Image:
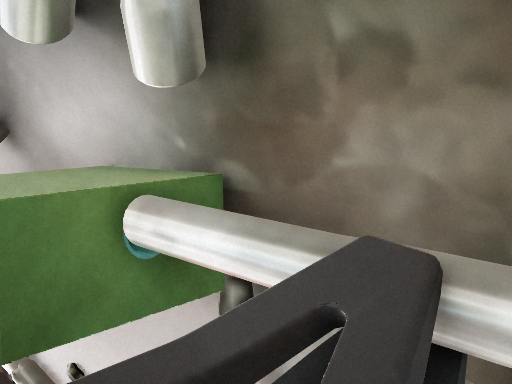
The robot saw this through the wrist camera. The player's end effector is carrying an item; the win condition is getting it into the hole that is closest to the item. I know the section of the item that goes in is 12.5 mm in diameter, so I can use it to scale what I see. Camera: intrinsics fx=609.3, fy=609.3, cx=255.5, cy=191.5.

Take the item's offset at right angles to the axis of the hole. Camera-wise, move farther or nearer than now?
Farther
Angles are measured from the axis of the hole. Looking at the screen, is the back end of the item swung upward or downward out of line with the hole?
downward
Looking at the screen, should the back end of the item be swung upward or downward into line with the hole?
upward
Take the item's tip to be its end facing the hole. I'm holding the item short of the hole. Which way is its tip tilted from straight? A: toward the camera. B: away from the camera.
B
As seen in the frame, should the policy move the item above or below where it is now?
Below
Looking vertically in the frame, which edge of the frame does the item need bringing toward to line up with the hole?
The bottom edge
